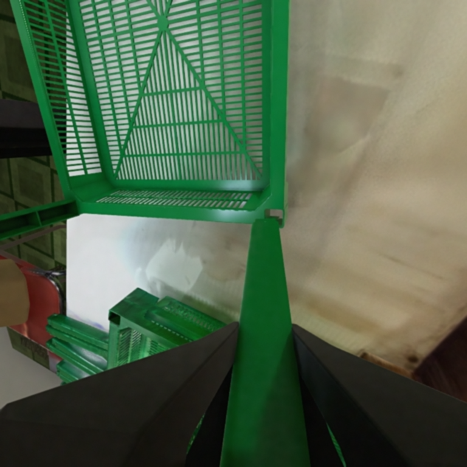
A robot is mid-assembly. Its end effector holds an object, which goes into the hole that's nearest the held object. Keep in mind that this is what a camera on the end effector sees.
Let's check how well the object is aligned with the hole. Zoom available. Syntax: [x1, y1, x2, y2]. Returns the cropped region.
[220, 190, 320, 290]
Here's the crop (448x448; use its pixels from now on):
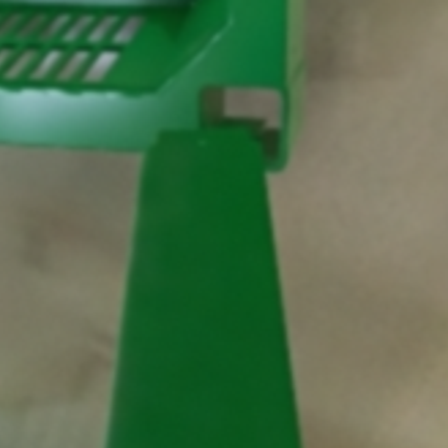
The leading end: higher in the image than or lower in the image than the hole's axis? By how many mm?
2.4 mm higher
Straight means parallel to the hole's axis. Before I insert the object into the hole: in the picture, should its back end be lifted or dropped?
Lifted
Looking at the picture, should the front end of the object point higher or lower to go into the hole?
lower
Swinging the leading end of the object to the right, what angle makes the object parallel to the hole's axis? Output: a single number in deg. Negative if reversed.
12.1
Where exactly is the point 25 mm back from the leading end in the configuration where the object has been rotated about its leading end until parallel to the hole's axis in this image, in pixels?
(167, 222)
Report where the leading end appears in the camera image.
(201, 170)
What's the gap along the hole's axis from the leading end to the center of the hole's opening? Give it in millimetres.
35.3 mm
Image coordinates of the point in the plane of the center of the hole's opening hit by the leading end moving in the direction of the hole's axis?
(238, 114)
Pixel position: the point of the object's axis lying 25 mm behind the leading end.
(201, 233)
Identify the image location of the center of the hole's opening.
(239, 126)
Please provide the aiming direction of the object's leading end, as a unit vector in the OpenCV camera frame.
[0.11, -0.40, 0.91]
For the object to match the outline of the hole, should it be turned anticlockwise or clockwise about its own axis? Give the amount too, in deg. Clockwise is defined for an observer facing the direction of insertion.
0.6° clockwise
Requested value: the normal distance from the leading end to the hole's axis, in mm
2.5
